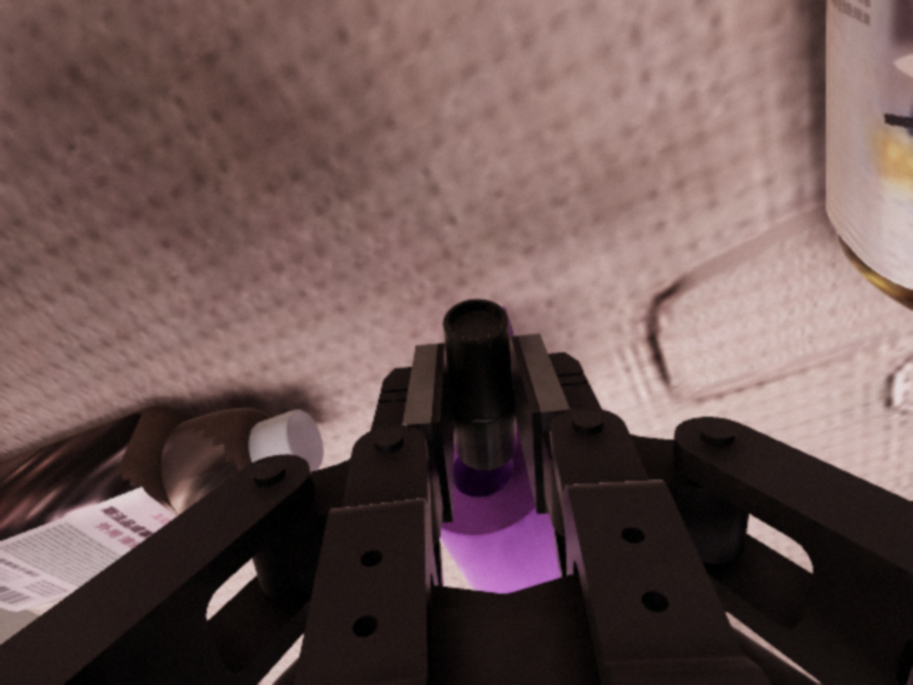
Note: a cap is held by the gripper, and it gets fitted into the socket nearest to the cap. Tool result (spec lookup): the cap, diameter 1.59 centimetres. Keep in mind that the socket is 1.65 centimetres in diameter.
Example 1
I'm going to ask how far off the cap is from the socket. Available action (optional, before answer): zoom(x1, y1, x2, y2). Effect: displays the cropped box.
zoom(290, 260, 600, 570)
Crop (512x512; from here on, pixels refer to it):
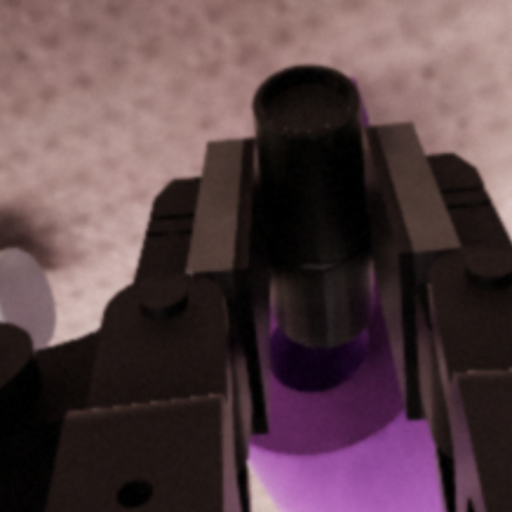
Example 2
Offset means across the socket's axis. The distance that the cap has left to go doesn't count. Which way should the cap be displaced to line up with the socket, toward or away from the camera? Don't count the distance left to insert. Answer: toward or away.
toward
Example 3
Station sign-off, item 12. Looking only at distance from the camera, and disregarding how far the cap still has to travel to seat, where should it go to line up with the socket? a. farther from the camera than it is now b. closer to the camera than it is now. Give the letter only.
b
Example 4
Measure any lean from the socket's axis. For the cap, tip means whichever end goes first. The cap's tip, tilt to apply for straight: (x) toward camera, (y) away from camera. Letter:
x
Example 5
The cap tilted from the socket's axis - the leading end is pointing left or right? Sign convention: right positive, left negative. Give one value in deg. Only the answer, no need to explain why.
-11
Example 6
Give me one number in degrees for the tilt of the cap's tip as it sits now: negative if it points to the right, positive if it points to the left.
+11°
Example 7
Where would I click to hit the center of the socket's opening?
[317, 345]
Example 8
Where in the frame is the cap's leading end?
[322, 305]
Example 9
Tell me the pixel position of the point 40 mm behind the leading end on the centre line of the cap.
[307, 120]
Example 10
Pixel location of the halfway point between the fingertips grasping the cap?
[316, 216]
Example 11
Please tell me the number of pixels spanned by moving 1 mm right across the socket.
6.3
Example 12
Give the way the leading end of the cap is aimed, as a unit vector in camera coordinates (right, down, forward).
[0.08, 0.71, 0.70]
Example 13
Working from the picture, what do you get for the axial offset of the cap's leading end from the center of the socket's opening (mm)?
5.6 mm
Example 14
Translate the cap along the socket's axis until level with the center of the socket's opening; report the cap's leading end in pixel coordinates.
[331, 325]
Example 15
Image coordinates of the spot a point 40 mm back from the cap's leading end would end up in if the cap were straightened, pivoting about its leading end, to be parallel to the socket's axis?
[244, 123]
